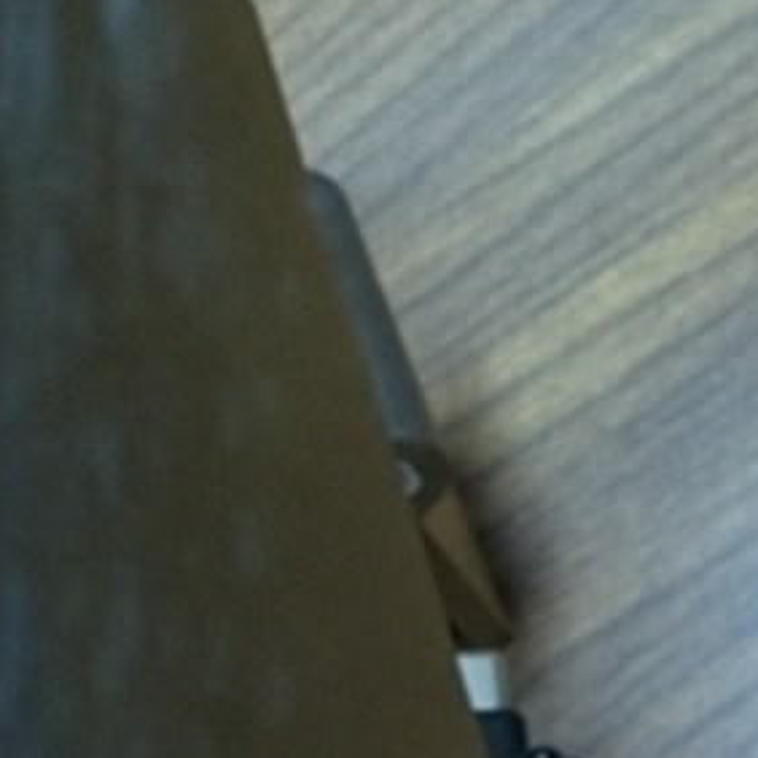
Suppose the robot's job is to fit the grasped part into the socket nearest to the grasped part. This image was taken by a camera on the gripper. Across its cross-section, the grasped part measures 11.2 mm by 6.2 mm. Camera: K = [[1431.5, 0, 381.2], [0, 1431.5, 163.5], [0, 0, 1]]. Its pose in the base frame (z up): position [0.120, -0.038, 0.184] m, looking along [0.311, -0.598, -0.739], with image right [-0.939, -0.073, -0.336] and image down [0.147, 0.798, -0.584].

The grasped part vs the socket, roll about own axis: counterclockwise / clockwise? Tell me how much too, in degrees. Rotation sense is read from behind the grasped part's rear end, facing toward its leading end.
Clockwise, 21°
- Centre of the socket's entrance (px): (358, 499)
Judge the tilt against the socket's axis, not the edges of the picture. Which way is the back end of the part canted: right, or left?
It's canted left.
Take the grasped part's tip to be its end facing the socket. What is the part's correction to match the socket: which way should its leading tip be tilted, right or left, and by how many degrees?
Left, 14 degrees
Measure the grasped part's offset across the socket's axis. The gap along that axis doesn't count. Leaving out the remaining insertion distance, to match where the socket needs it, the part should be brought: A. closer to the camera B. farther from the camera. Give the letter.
A
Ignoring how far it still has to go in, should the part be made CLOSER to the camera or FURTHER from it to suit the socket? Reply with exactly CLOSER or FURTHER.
CLOSER
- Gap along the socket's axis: 17.8 mm
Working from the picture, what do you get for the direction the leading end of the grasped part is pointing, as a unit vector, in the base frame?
[0.18, -0.95, -0.26]
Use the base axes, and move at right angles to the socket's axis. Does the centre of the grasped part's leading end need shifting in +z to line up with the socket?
Yes
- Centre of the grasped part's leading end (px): (463, 654)
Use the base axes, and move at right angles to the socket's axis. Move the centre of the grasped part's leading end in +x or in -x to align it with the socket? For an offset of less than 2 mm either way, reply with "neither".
+x
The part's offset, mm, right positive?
5.1 mm
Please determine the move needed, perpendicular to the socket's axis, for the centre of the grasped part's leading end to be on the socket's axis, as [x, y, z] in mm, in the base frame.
[3.7, 1.5, 6.2]
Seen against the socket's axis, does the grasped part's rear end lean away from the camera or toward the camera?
Toward
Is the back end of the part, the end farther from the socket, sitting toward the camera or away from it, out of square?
Toward the camera
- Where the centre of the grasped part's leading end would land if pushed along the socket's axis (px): (410, 506)
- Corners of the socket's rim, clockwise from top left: (295, 510), (396, 460), (419, 487), (321, 536)
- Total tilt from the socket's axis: 19°
